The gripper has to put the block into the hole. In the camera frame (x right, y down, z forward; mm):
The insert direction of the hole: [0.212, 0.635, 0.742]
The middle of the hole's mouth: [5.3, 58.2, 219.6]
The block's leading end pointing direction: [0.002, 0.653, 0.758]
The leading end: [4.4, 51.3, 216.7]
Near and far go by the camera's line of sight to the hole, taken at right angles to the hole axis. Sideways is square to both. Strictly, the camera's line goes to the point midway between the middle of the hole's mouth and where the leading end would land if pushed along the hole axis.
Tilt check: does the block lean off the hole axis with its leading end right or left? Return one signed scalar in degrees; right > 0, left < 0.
-11.4

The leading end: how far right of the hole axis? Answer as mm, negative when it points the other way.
2

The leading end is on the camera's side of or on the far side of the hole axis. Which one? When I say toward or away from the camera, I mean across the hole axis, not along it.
Far side
